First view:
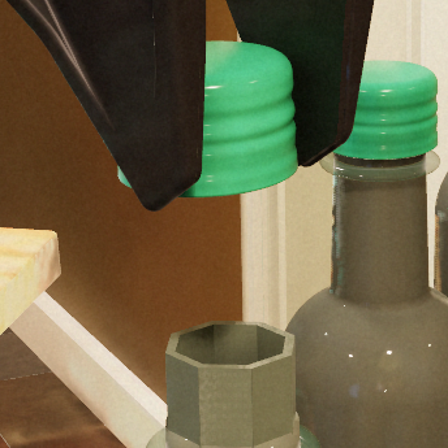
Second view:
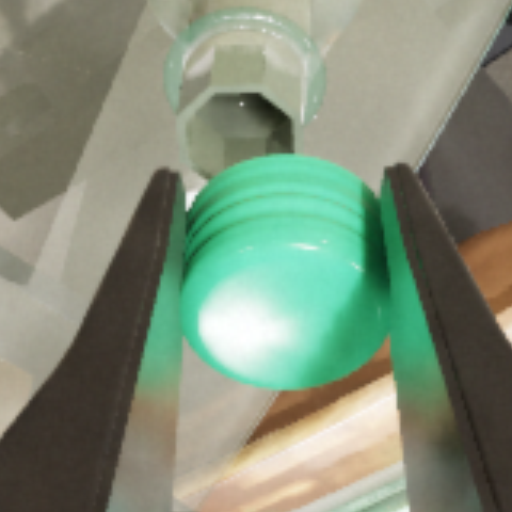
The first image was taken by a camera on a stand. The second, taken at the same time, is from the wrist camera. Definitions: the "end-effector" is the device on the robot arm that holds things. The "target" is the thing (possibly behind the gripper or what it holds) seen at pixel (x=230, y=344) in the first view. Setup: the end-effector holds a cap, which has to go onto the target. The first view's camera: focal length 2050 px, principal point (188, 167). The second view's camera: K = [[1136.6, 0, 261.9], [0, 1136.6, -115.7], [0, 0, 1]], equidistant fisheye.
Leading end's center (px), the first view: (208, 171)
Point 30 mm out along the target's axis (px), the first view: (226, 153)
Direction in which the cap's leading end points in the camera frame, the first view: [0.05, 0.96, 0.28]
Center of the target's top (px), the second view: (240, 138)
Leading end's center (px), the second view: (285, 235)
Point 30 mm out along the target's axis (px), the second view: (230, 265)
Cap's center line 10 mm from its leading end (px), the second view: (286, 287)
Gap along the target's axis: 29.8 mm
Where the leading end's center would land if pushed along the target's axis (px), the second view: (286, 111)
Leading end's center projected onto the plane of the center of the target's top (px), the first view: (212, 365)
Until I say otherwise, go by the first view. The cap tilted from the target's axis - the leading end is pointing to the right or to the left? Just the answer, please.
Right
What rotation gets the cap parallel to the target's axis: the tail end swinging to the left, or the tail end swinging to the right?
Right
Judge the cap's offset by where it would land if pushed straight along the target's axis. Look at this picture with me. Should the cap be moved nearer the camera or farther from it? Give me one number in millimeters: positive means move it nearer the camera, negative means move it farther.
-8.1 mm
